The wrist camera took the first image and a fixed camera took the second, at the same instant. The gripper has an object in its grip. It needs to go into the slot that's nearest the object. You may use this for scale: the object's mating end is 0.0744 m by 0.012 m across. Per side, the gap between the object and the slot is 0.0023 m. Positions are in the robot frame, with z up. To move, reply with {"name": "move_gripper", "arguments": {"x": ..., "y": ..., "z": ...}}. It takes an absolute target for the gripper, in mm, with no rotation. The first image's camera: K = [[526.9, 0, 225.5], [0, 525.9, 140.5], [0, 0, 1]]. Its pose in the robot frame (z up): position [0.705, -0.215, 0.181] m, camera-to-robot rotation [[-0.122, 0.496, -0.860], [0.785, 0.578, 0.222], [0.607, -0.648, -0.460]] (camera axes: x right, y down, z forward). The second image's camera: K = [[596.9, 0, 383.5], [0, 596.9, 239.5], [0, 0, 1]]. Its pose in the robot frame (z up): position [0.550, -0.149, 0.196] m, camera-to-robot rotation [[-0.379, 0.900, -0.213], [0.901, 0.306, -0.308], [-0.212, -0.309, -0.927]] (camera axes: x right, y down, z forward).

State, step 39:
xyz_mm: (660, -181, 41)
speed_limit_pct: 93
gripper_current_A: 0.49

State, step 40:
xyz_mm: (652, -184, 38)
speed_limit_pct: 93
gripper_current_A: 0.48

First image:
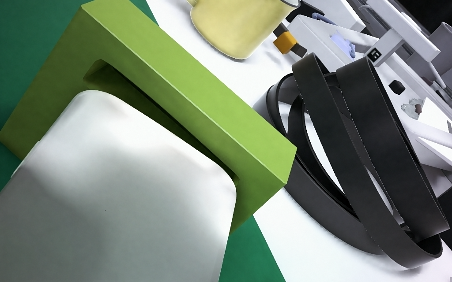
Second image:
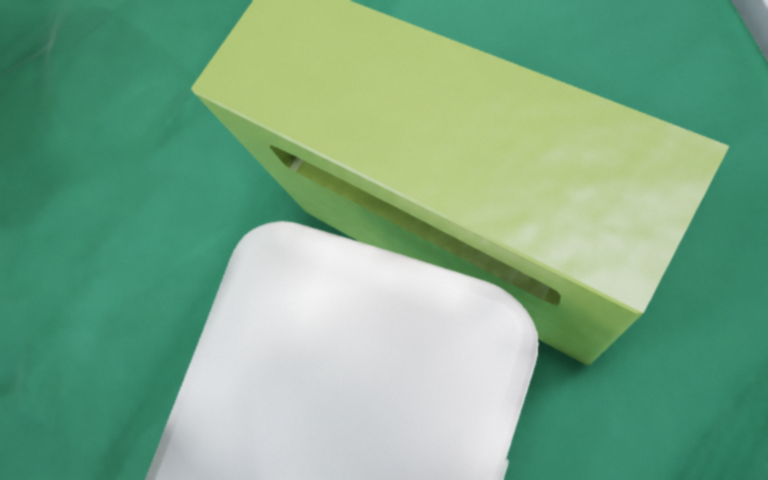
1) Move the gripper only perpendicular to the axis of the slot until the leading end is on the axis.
{"name": "move_gripper", "arguments": {"x": 652, "y": -186, "z": 35}}
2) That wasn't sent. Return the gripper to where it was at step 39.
{"name": "move_gripper", "arguments": {"x": 660, "y": -181, "z": 41}}
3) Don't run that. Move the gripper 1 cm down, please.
{"name": "move_gripper", "arguments": {"x": 652, "y": -184, "z": 28}}
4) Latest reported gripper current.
0.48 A
